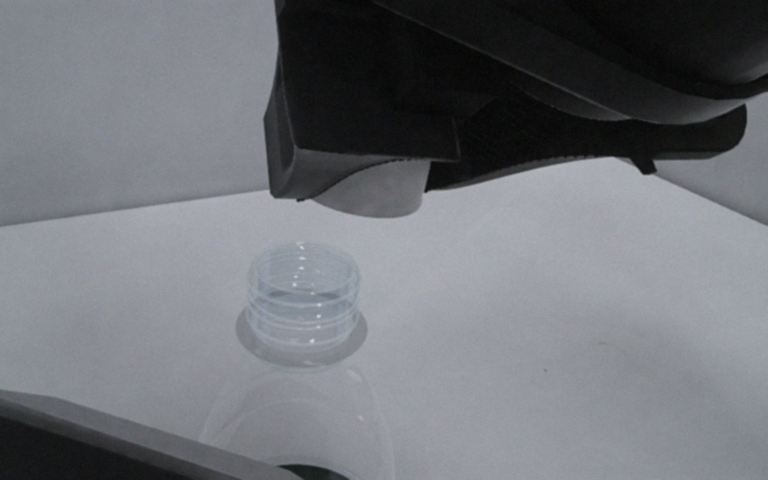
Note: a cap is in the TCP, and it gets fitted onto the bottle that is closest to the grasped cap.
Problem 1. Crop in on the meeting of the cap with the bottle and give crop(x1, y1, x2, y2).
crop(230, 80, 540, 390)
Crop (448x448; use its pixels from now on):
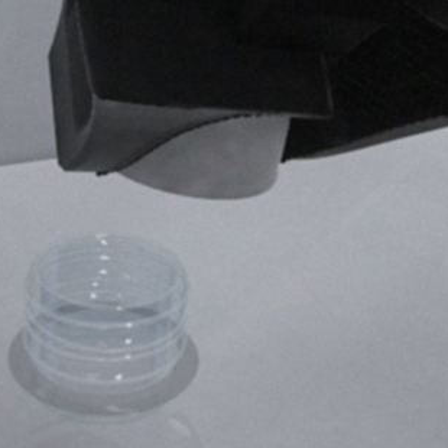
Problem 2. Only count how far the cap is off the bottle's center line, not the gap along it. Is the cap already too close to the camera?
No
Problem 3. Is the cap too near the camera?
No
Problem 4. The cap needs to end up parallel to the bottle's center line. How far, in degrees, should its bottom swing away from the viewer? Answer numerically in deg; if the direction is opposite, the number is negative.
1
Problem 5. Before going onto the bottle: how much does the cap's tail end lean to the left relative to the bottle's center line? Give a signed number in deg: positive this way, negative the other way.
-6
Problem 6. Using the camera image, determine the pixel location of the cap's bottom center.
(186, 158)
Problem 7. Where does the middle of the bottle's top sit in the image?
(108, 265)
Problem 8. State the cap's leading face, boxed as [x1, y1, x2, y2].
[93, 122, 276, 200]
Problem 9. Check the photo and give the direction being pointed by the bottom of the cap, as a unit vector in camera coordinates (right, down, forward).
[-0.20, 0.88, 0.43]
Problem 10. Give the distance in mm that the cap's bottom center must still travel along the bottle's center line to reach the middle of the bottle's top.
14.8 mm
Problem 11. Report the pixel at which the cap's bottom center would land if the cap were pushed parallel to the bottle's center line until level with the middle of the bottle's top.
(179, 235)
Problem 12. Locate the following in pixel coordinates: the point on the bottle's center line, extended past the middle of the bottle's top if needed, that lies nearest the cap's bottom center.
(112, 184)
